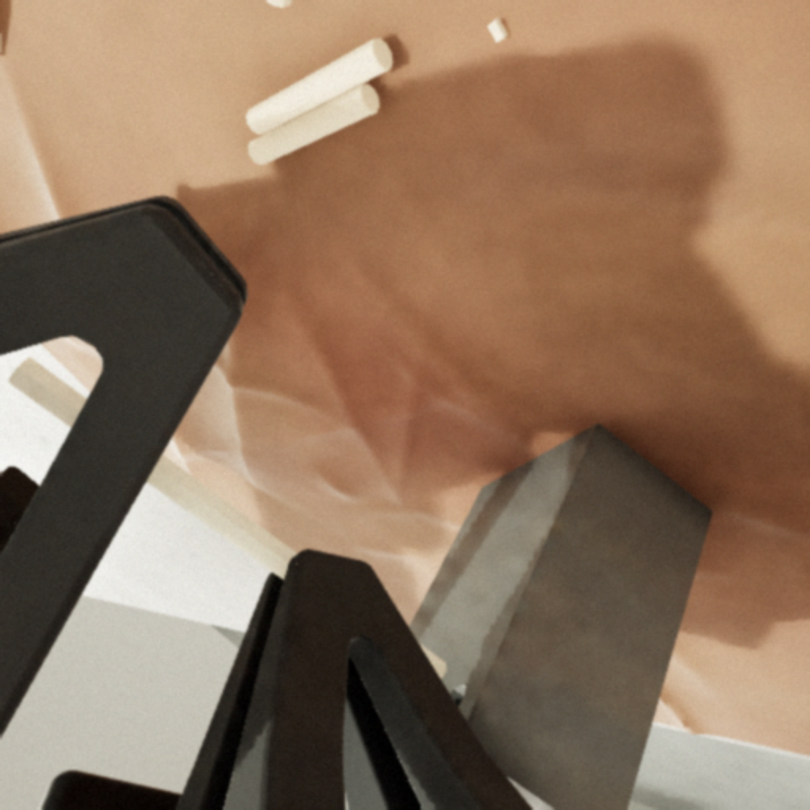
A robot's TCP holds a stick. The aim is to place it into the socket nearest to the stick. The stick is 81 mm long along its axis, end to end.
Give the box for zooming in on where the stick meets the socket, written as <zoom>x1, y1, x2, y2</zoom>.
<zoom>390, 630, 550, 790</zoom>
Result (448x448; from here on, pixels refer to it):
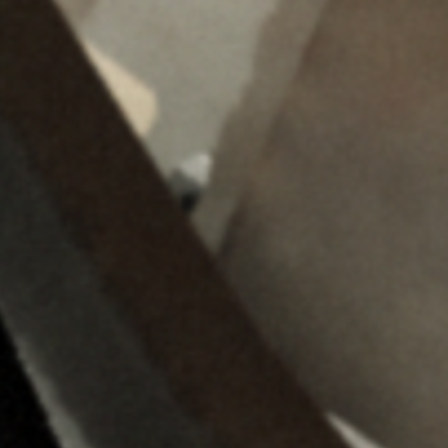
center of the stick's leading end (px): (130, 123)
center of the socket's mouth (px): (175, 199)
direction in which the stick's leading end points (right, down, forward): [0.72, 0.63, 0.29]
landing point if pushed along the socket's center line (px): (195, 169)
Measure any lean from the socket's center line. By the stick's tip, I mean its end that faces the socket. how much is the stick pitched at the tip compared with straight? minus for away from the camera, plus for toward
-12°
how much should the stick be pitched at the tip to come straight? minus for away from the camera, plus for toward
+12°
